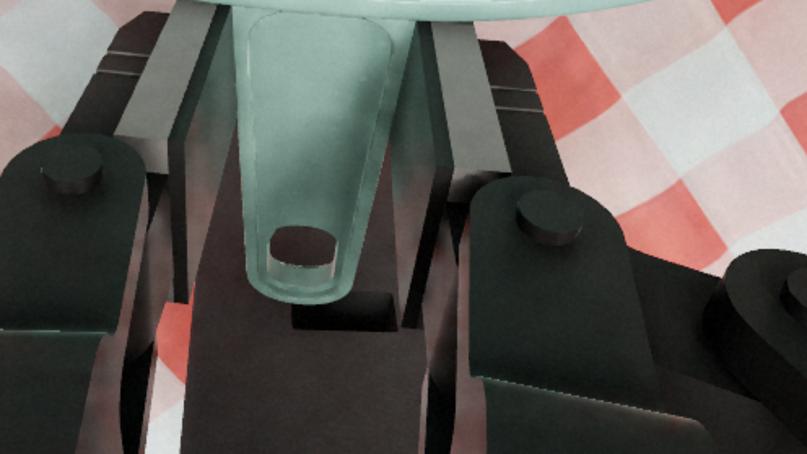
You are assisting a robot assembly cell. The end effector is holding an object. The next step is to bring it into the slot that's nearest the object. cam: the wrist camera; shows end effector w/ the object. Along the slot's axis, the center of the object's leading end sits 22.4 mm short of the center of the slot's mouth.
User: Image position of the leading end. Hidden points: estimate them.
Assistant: (298, 287)
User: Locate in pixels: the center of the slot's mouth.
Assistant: (343, 310)
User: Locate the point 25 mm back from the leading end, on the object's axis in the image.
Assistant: (304, 219)
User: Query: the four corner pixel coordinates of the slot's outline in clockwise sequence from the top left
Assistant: (290, 288), (392, 292), (398, 332), (292, 329)
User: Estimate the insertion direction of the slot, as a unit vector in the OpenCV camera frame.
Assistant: [-0.03, 0.77, 0.64]
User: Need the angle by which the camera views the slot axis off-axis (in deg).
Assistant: 38.0
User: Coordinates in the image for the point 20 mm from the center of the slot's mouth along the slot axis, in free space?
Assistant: (353, 251)
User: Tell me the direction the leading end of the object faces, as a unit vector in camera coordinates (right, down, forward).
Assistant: [0.00, 0.63, 0.77]
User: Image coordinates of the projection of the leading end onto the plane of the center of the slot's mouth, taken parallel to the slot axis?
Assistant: (291, 353)
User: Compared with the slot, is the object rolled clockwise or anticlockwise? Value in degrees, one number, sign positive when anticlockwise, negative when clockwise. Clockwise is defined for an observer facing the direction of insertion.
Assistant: -6.0
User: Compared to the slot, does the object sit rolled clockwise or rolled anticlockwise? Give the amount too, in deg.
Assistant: 6.0° clockwise
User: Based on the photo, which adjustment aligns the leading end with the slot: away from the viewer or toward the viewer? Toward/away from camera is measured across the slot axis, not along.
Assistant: away
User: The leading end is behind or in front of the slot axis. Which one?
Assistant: in front
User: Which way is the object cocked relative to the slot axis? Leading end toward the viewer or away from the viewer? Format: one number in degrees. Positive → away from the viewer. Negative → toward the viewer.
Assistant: 11.3
